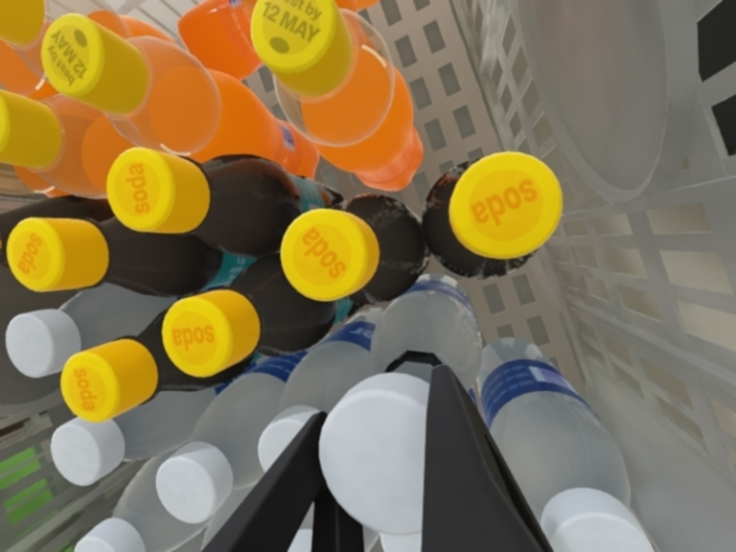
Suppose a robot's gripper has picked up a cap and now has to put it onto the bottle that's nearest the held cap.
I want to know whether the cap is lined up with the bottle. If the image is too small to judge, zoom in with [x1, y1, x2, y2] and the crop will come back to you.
[200, 232, 520, 552]
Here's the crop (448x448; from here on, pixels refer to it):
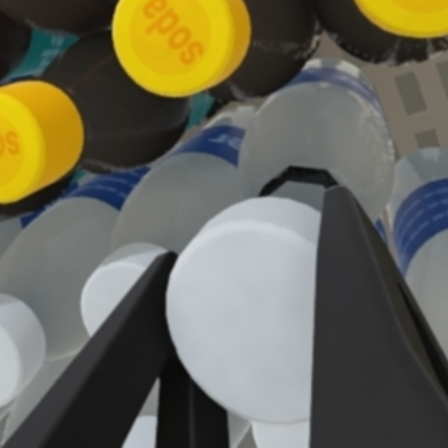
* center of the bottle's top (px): (302, 223)
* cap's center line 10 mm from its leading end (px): (261, 319)
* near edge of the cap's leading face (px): (298, 200)
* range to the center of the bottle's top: 12.6 cm
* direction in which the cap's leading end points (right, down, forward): [0.32, -0.04, 0.95]
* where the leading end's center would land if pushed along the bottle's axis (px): (300, 194)
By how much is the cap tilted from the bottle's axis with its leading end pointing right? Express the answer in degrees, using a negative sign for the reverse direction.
7
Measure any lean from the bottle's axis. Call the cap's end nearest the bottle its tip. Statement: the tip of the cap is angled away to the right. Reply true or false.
true
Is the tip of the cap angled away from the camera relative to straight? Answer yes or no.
yes
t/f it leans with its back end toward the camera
true
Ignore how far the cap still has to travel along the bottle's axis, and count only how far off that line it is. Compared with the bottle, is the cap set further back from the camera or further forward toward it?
Further forward
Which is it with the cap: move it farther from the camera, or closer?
Move it farther from the camera, 7.0 mm.
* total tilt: 7°
